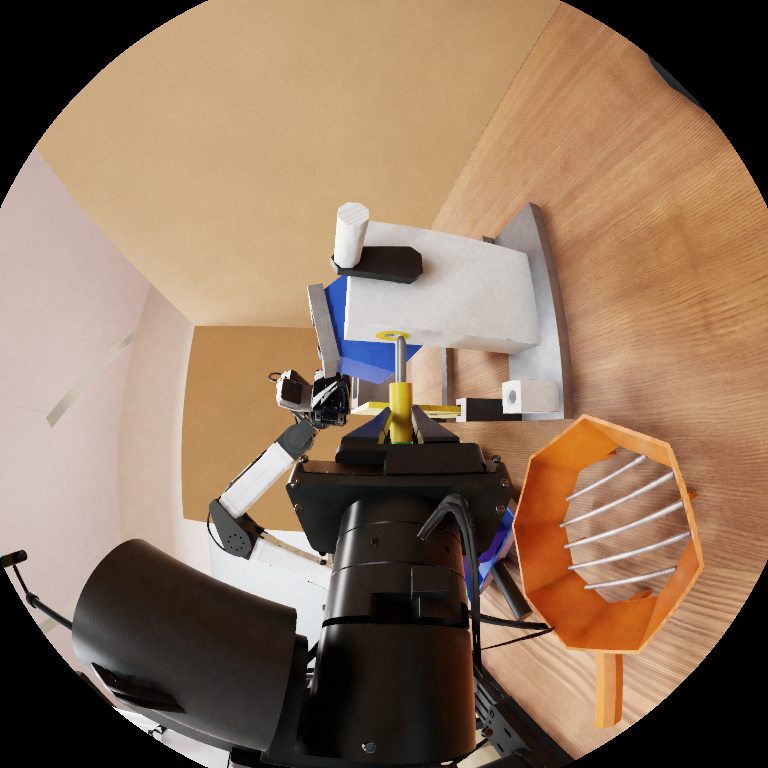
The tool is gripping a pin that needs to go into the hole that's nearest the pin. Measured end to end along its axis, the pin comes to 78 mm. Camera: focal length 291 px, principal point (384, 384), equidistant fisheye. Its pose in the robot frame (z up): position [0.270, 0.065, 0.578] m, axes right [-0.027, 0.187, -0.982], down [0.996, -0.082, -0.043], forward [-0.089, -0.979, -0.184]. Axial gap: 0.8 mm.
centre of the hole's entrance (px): (392, 336)
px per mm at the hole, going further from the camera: 0.4
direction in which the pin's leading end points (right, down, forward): [0.01, -0.99, 0.15]
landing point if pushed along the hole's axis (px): (400, 335)
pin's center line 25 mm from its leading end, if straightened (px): (400, 368)

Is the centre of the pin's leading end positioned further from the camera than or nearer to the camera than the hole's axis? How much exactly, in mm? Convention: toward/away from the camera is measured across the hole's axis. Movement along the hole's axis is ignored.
Unclear from this view: probably between 4.0 mm nearer and 7.0 mm further. A closer look or another angle would help.

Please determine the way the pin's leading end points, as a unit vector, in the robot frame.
[-1.00, -0.07, 0.01]

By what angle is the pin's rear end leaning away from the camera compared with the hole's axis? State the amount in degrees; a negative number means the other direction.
-1

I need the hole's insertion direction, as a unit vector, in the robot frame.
[-1.00, -0.05, 0.00]

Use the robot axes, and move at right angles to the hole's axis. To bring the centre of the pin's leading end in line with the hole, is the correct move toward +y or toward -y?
-y
